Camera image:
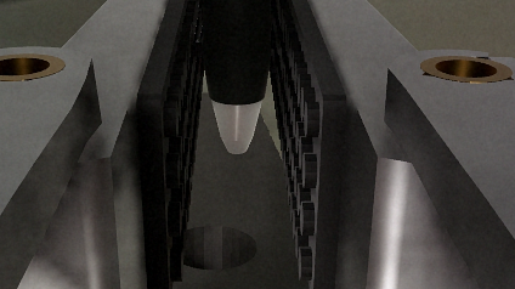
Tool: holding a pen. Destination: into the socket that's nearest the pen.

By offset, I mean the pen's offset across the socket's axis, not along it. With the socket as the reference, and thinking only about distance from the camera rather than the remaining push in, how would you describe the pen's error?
Further from the camera than the target
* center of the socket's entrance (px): (212,246)
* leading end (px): (236,151)
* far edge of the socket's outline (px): (213,225)
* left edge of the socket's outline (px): (167,246)
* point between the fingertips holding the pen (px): (236,18)
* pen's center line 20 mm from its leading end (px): (236,38)
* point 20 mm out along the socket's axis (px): (213,145)
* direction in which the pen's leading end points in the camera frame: [-0.01, 0.90, 0.43]
